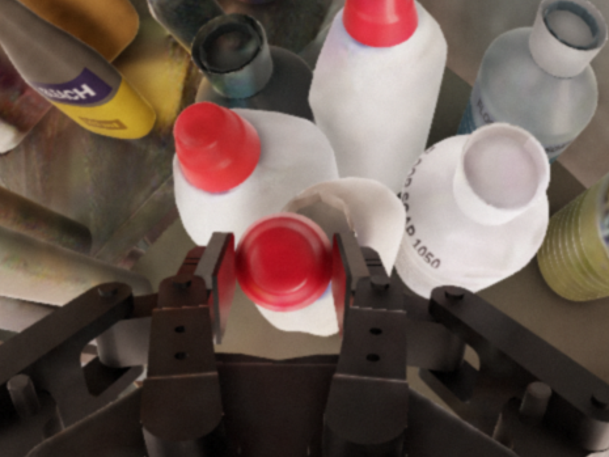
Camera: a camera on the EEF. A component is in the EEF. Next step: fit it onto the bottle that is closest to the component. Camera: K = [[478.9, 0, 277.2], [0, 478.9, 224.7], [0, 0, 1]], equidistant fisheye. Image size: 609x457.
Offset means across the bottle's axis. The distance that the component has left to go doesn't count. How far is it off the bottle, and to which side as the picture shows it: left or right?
10.8 mm to the left
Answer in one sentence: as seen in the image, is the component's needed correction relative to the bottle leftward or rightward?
Its needed correction is rightward.
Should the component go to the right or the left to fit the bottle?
It should go to the right.
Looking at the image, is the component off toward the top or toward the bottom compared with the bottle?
It's off toward the bottom of the image.
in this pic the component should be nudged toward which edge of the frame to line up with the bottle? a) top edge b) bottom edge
a
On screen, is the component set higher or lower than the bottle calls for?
lower
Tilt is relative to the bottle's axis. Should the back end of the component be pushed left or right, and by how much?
Left, 8°
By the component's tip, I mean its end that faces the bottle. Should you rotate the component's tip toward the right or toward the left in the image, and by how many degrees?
Toward the right, 8°
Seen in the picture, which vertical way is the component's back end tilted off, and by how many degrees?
Down, 9°
